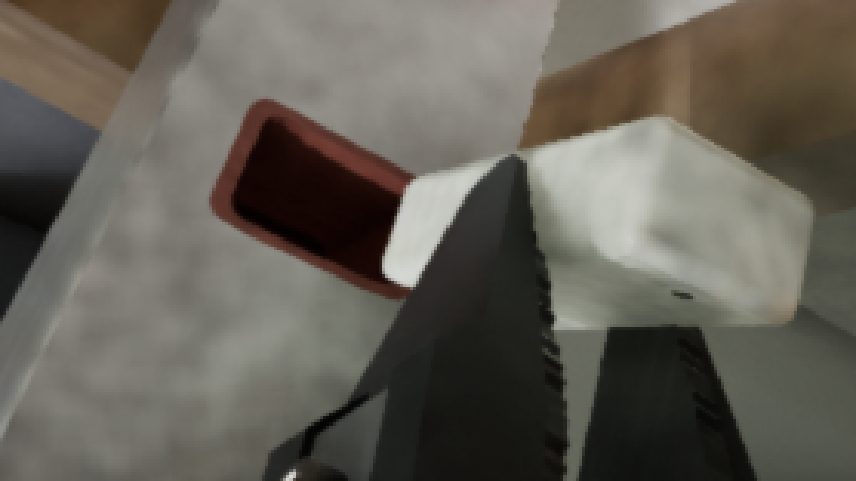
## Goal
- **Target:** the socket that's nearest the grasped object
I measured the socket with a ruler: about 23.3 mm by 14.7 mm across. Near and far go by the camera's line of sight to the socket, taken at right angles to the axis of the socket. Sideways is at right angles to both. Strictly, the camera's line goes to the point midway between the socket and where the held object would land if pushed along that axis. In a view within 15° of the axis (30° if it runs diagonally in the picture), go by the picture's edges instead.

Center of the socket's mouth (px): (332, 201)
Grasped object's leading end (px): (465, 255)
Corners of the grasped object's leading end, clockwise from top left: (406, 174), (547, 238), (520, 333), (372, 275)
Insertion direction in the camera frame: [-0.63, 0.33, 0.70]
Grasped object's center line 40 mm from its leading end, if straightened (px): (683, 156)

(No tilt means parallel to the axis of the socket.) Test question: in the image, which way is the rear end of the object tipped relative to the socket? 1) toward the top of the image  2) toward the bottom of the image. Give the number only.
2

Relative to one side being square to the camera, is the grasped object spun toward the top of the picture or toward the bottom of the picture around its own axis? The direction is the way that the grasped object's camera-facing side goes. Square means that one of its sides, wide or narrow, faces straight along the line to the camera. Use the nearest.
Up

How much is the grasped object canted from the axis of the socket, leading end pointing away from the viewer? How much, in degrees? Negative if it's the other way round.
+7

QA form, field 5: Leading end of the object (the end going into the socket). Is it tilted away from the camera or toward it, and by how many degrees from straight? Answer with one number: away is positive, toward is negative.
7°

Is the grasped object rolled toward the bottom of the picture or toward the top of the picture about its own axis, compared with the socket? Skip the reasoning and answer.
Down

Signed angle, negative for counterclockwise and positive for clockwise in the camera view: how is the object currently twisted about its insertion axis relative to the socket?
-4°

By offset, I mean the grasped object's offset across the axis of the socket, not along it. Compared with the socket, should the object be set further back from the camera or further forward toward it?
Further forward

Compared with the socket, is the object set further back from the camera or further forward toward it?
Further back

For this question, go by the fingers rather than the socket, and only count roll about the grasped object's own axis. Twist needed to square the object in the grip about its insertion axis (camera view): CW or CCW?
CW

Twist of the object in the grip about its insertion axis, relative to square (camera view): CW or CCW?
CCW

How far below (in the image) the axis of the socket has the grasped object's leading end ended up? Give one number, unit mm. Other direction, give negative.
+14

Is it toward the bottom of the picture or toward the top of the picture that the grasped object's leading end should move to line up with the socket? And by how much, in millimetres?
Up, 14 mm
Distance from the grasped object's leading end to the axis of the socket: 15 mm
